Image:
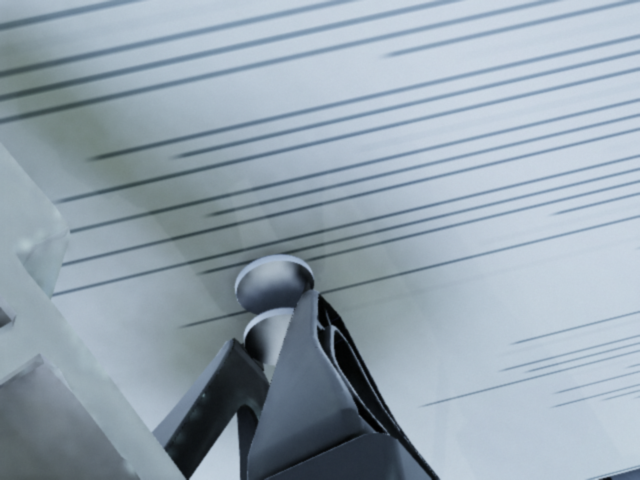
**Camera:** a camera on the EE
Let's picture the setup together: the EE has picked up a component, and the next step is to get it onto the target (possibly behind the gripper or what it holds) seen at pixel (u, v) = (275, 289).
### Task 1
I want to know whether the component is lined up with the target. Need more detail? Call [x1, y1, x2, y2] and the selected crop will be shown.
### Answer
[200, 230, 380, 410]
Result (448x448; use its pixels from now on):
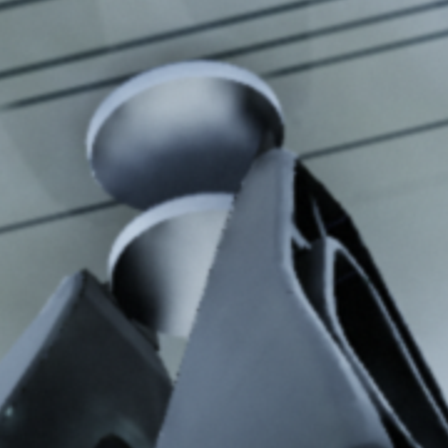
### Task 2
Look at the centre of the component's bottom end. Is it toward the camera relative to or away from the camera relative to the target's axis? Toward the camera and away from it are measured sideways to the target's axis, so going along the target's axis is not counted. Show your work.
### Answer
Leading end at (204, 252), target at (188, 148)
Gap along the axis ≈ 3.7 mm
Pushed straight on, it lands at (198, 226)
Its miss has a component of 77.9 px away from the camera
Scale that way ≈ 6.54 px/mm
Offset = 77.9 / 6.54 = 11.9 mm
Answer: away
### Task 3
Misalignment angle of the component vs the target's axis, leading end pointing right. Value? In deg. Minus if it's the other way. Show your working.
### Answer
Leading end at (204, 252)
10 mm back along its center line: (213, 328)
If it were straight, that would be at (221, 328)
The difference has a component of 7.7 px left
At about 10.12 px/mm, that's 7.7 / 10.12 = 0.8 mm
Its rear end leans asin(0.8 / 10) = 5° that way, so its leading end points right
Answer: 5
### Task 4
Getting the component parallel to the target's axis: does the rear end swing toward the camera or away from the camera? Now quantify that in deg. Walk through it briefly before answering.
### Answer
If it were straight, the component would be seen about 50° from end-on
It's seen about 49° from end-on
Its rear end leans 50 - 49 = 1° toward the camera, so its leading end points away from the camera
Answer: away, 1°
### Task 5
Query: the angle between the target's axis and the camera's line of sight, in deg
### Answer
47°
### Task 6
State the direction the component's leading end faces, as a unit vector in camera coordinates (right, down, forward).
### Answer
[-0.13, -0.66, 0.74]
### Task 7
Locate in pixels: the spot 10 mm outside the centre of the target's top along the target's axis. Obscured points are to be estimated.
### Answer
(205, 222)
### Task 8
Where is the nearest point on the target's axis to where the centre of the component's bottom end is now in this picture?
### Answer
(194, 175)
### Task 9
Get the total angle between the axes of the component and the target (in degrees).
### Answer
5°
